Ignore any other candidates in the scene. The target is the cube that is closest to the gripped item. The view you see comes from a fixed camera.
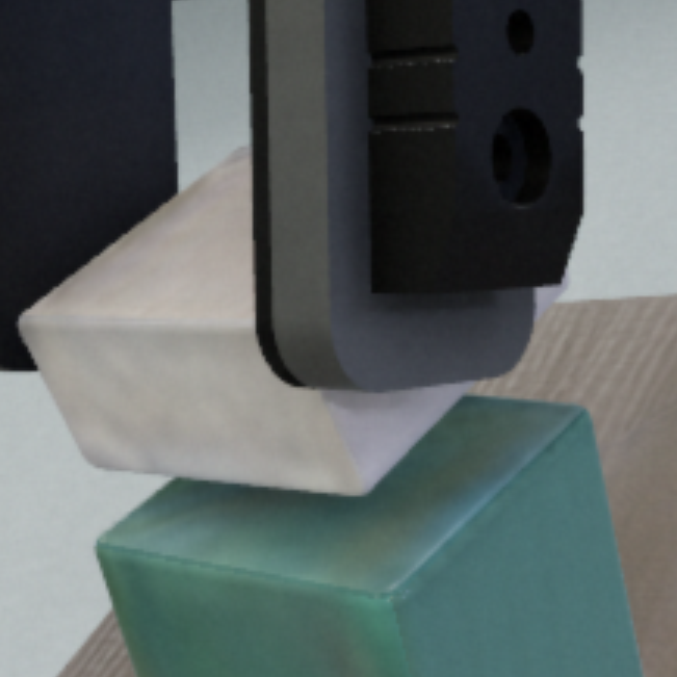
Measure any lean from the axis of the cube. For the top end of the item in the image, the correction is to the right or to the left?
right
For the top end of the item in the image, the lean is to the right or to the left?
left
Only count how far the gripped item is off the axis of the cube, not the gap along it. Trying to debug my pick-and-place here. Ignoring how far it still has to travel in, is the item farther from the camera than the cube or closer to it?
Farther
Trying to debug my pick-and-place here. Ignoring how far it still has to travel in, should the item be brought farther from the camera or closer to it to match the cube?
Closer
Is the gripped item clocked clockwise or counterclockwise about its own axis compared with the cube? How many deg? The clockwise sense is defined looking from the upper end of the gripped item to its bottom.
Clockwise, 3 degrees
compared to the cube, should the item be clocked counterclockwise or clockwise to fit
counterclockwise
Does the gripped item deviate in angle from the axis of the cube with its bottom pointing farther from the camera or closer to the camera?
Farther
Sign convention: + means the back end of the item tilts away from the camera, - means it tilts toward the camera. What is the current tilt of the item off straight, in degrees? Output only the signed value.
-2
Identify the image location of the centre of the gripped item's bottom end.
[329, 381]
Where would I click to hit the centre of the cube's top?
[340, 469]
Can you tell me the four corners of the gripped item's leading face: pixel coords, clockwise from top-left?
[86, 472], [295, 287], [578, 288], [373, 503]
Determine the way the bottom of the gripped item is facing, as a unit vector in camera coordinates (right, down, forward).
[0.35, 0.84, 0.41]
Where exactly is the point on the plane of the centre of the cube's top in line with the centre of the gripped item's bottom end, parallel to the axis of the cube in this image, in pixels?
[343, 436]
